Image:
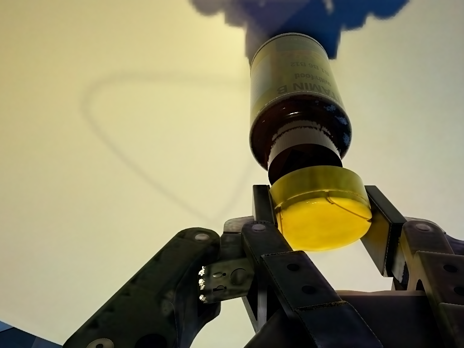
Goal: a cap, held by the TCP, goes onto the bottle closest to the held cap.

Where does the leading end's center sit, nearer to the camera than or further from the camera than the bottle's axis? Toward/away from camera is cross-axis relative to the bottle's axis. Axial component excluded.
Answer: further

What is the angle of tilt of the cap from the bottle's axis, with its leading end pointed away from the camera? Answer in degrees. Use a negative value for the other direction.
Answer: -14

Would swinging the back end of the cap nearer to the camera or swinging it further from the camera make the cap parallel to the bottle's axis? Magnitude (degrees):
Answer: 14° nearer

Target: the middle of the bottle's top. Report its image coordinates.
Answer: (305, 173)

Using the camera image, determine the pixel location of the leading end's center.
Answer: (315, 194)

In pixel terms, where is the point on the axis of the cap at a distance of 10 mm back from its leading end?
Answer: (318, 215)

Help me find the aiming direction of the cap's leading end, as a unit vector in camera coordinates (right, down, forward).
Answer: [-0.01, -0.80, 0.60]

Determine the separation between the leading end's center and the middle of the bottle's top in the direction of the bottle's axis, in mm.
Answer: 12

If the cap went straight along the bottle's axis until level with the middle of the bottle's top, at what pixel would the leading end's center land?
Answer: (311, 176)

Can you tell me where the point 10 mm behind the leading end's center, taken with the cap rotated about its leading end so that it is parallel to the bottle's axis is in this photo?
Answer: (318, 211)
